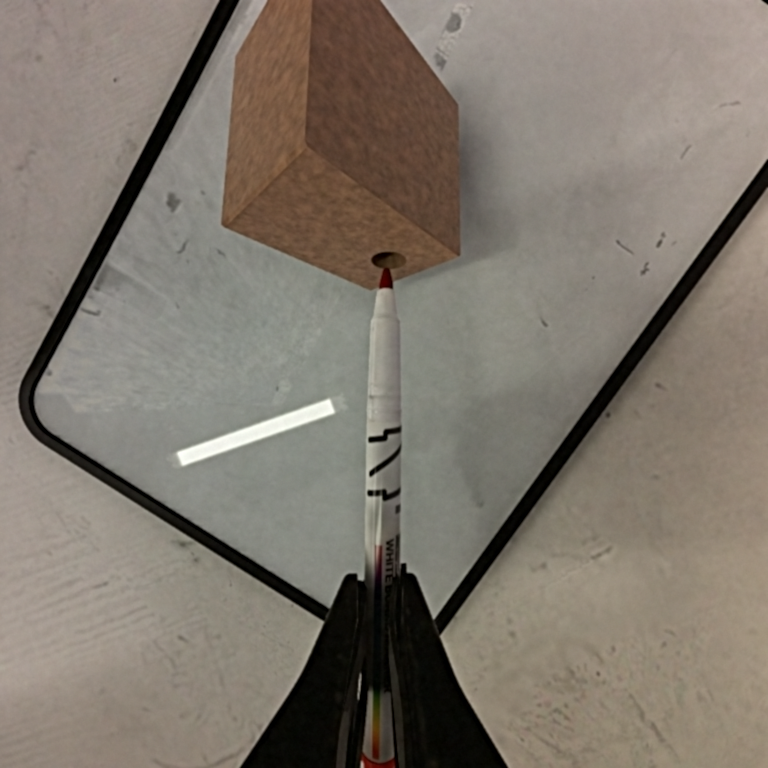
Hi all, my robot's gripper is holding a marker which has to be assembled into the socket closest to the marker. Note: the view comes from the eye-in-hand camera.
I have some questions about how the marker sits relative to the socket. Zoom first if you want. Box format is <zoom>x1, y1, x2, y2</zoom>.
<zoom>280, 230, 460, 410</zoom>
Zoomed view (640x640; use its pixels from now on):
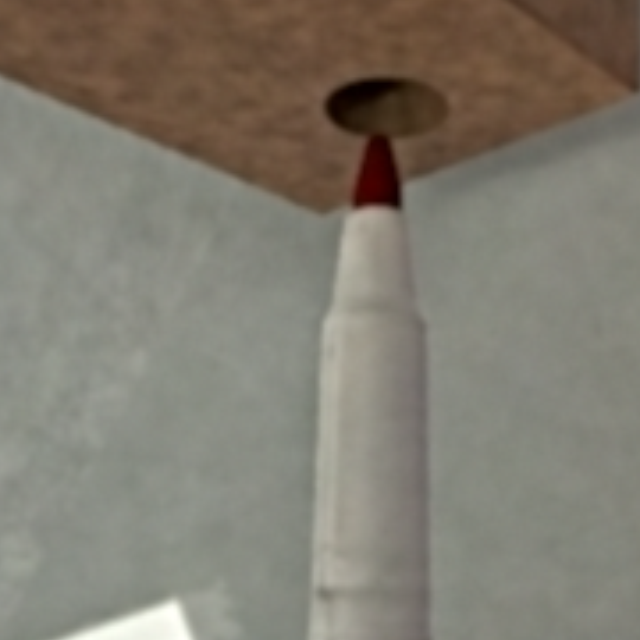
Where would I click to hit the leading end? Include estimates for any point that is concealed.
(378, 136)
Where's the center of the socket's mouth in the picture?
(386, 109)
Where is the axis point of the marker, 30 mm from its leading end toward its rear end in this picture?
(373, 526)
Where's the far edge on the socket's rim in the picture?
(386, 139)
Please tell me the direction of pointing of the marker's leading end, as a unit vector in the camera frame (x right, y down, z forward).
[0.01, -1.00, 0.06]
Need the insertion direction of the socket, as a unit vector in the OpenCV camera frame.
[0.02, -0.99, 0.13]
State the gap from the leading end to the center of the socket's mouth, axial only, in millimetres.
2 mm
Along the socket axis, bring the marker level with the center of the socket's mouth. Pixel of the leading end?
(379, 109)
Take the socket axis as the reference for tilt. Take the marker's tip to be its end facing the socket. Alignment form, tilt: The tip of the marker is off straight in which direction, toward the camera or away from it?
The tip is off straight by 4° toward the camera.
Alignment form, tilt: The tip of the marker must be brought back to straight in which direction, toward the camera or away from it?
The tip must be brought back 4° away from the camera.
